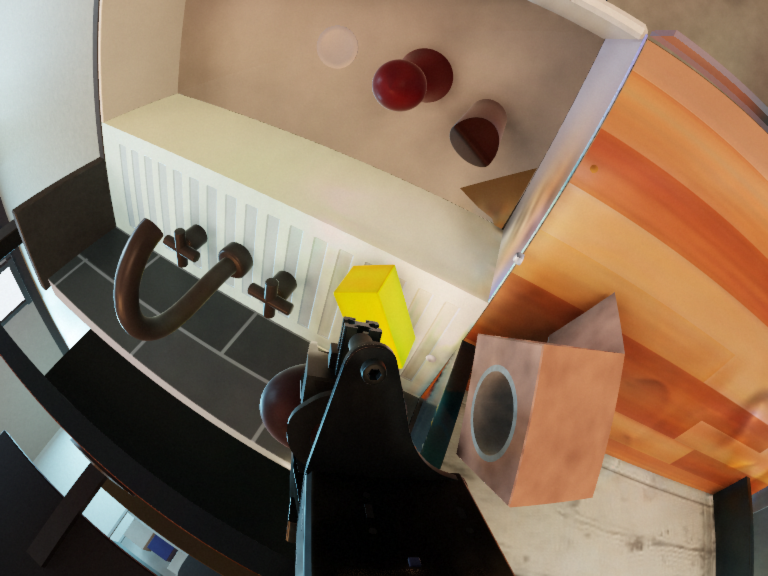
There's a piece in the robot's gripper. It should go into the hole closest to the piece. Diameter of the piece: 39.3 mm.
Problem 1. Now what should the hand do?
Tilt the piece's back end 4 deg toward the top of the picture, pivoting on its leading end. Shift the piece 2.2 mm toward the top of the picture and 3.1 mm to the far side. Then guide it straight in.
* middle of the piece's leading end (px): (406, 412)
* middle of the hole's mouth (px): (491, 413)
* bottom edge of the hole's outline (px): (487, 455)
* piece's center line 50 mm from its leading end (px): (288, 406)
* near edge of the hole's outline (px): (513, 413)
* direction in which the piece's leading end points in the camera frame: [0.98, 0.09, 0.18]
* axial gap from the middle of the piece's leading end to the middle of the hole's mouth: 42.6 mm
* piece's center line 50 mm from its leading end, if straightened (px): (289, 397)
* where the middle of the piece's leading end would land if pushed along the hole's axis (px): (494, 418)
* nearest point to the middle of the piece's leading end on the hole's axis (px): (405, 407)
